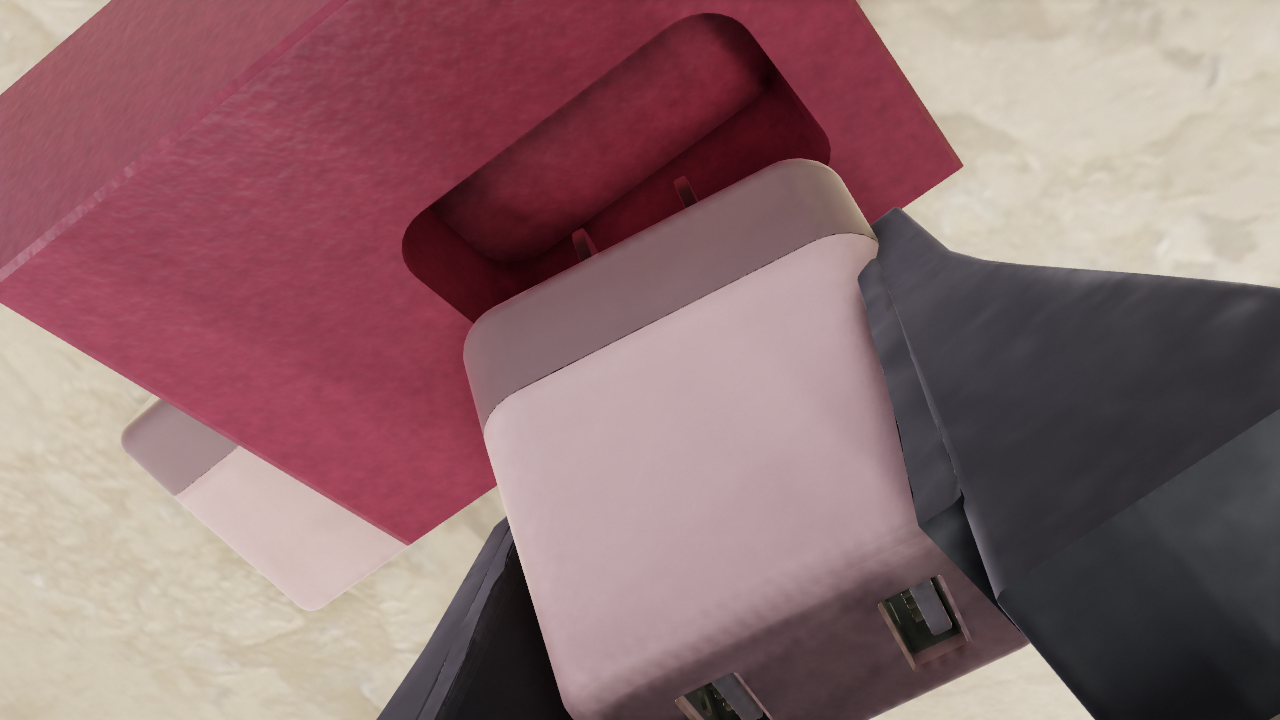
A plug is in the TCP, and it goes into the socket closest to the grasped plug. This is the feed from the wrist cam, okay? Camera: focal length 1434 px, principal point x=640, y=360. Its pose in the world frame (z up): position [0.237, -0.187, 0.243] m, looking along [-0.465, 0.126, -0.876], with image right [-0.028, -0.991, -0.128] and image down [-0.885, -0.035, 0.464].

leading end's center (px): x=633, y=214
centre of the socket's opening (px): x=621, y=203
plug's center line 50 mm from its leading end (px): x=781, y=562
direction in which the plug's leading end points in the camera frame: [-0.26, -0.68, 0.68]
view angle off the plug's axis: 42°
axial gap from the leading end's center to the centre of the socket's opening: 3 mm
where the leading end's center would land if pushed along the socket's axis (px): x=627, y=199
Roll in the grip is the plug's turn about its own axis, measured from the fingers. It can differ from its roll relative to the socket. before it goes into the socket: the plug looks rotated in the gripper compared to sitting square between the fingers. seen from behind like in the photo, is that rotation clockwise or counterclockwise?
clockwise
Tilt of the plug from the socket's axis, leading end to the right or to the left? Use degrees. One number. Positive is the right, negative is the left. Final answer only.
1
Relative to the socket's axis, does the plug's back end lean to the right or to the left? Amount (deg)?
left, 1°
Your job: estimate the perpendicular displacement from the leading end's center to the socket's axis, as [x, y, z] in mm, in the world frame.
[-0.5, 0.7, 0.1]
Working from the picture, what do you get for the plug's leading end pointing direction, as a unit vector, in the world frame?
[0.30, 0.37, -0.88]
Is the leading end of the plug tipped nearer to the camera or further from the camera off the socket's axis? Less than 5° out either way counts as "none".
none
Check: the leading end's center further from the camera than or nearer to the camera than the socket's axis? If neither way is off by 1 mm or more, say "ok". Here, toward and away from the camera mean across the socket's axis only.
ok
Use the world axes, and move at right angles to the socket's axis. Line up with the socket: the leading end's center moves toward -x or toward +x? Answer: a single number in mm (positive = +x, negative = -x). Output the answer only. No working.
-1
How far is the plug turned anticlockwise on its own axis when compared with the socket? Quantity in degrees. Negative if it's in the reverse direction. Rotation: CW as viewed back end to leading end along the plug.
-11
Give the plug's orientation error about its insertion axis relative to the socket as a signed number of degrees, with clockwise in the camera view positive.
11°
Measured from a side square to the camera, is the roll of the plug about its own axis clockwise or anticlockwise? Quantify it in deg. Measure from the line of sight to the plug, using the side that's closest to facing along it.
anticlockwise, 5°
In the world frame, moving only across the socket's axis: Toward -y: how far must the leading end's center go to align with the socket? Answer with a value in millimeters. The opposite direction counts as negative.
-1
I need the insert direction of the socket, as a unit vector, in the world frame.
[0.30, 0.38, -0.87]
